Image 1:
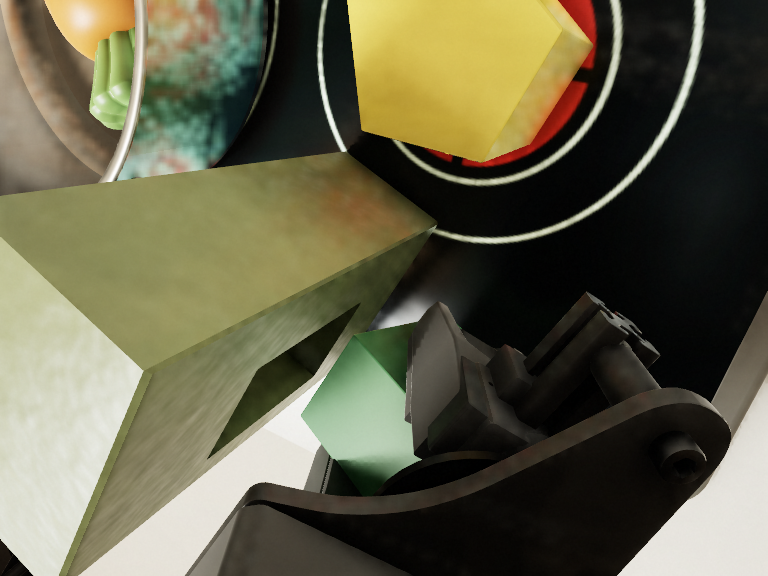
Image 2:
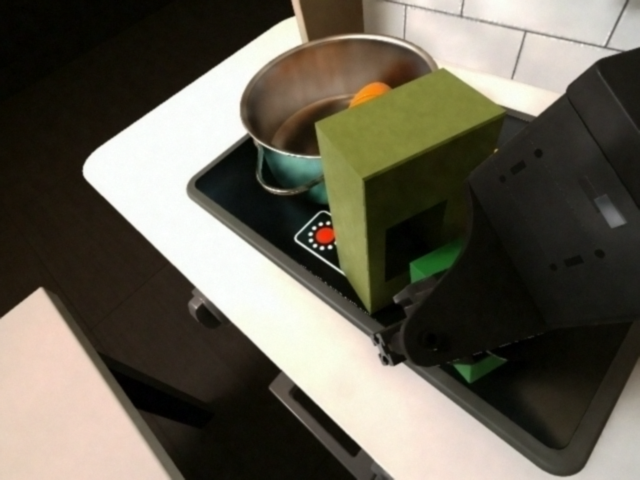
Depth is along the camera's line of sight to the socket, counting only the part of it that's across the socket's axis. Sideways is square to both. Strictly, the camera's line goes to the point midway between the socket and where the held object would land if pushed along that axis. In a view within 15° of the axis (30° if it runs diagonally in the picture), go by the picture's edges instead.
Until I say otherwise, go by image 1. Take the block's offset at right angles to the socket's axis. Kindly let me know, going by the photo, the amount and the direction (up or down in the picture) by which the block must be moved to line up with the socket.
Down, 15.3 mm

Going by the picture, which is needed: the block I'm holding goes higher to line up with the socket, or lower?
lower

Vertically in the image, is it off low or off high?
High

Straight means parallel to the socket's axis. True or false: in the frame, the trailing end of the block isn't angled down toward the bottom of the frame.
False

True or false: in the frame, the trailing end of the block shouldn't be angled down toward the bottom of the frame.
True

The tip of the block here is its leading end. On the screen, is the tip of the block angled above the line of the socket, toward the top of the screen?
Yes

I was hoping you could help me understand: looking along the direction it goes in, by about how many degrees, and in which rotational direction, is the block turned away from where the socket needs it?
3° clockwise

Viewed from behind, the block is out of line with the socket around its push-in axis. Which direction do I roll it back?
Counterclockwise

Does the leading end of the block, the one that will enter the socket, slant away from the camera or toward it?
away

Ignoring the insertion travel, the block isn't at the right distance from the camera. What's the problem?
It's too far from the camera.

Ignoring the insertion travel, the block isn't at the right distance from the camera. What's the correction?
Bring it closer to the camera.

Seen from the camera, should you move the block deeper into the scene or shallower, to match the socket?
Shallower
